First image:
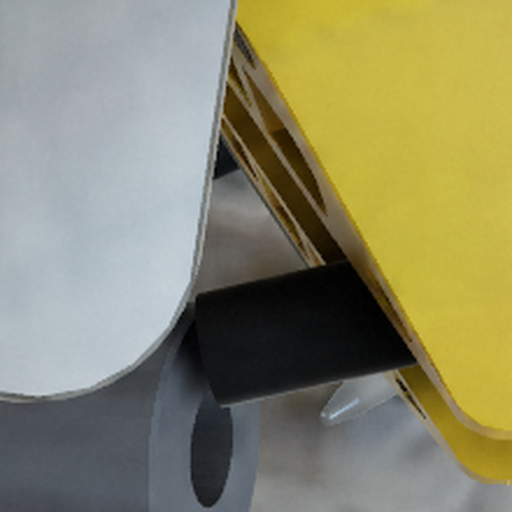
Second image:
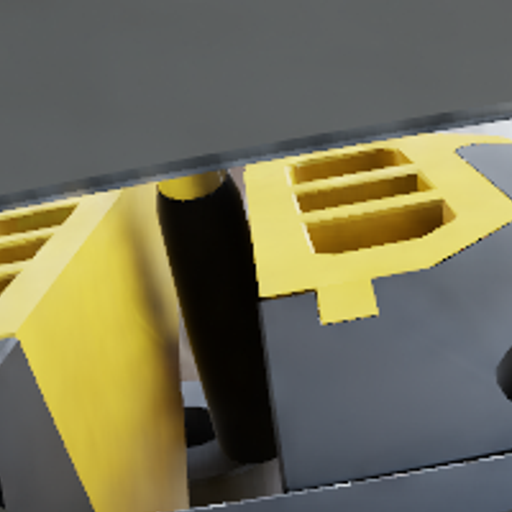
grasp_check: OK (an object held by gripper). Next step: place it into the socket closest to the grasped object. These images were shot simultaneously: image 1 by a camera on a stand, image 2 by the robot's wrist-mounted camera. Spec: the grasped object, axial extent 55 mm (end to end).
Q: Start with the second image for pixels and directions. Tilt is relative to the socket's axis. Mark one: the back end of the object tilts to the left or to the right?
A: left

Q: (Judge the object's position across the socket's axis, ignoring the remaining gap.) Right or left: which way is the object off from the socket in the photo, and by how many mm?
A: Right, 9.5 mm

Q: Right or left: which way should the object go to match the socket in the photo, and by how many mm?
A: Left, 9.5 mm

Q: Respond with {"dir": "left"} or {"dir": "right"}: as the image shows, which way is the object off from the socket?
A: {"dir": "right"}

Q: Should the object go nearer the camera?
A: No

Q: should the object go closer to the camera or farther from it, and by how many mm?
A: farther from the camera, 7.7 mm

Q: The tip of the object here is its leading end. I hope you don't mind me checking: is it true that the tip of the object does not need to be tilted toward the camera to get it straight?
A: No

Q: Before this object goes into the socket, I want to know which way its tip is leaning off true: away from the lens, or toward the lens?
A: Away from the lens

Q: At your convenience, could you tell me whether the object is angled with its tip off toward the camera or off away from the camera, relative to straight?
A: Away
